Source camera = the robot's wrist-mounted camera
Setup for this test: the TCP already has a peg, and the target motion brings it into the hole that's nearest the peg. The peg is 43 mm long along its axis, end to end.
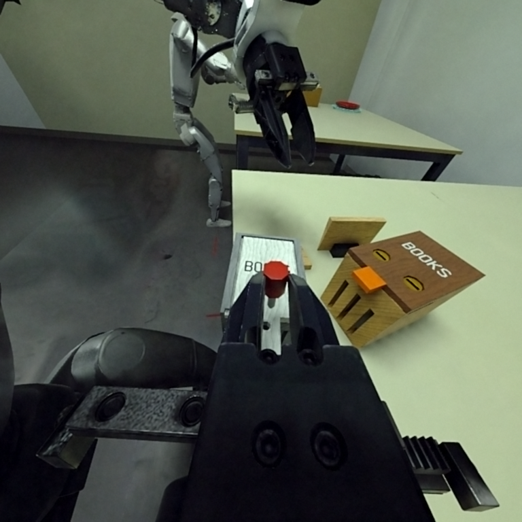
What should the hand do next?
Swing the peg's tail end 4 deg right, pivoting on its leading end. Move the peg 9.2 mm to the near side. Then slide it straight in.

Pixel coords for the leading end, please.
(270, 307)

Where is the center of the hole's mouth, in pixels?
(266, 325)

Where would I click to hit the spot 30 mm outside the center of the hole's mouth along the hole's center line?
(271, 305)

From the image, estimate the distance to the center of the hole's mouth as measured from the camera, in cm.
15.5 cm

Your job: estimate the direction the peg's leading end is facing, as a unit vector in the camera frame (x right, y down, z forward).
[-0.04, 0.70, 0.72]

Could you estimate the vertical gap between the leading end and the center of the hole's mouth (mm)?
12.1 mm

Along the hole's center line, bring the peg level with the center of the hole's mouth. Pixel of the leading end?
(268, 314)

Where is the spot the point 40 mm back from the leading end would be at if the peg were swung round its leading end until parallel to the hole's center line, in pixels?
(279, 273)
